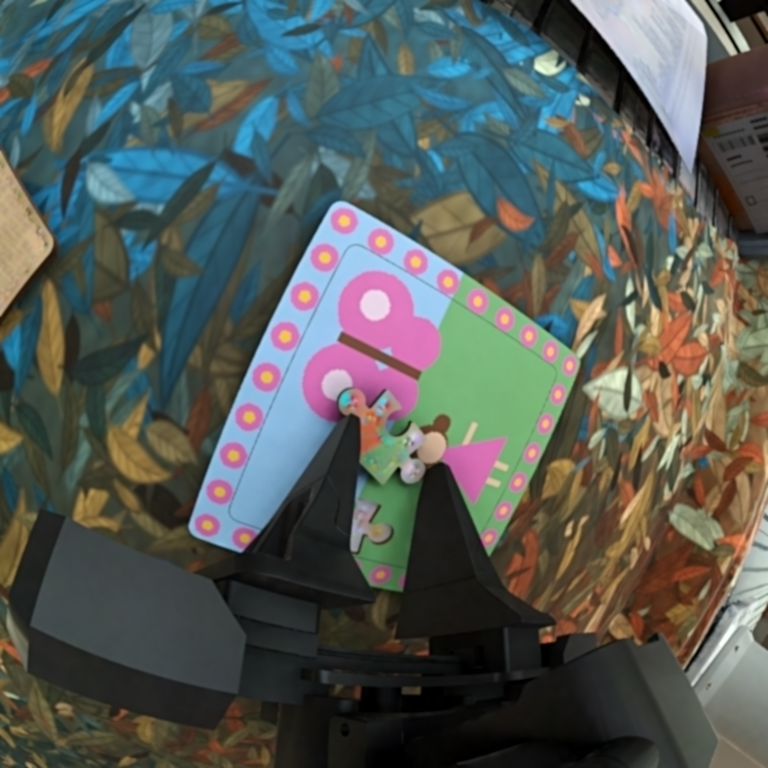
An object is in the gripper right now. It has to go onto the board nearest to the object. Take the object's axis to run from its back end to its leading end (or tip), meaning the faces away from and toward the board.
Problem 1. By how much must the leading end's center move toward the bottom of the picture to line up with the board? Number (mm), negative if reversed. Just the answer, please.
4.2
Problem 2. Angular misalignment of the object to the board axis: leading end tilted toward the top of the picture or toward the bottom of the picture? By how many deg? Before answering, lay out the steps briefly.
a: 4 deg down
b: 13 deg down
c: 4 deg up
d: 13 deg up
Leading end at (382, 437)
10 mm back along its center line: (393, 446)
If it were straight, that would be at (391, 445)
The difference has a component of 1.7 px toward the bottom of the picture
At about 2.52 px/mm, that's 1.7 / 2.52 = 0.7 mm
Its back end leans asin(0.7 / 10) = 4° that way, so its leading end points toward the top of the picture
Answer: c
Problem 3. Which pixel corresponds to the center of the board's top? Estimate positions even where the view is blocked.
(413, 440)
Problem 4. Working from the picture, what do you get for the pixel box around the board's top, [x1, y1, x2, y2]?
[185, 196, 582, 600]
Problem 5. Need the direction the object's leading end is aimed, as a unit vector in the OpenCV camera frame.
[-0.40, -0.21, 0.89]
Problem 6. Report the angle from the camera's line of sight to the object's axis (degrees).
31
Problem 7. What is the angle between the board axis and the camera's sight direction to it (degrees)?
29
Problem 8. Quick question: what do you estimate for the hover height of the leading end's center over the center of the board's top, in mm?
4.5
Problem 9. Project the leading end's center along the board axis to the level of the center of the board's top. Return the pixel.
(379, 434)
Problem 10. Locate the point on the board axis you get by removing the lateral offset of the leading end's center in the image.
(418, 443)
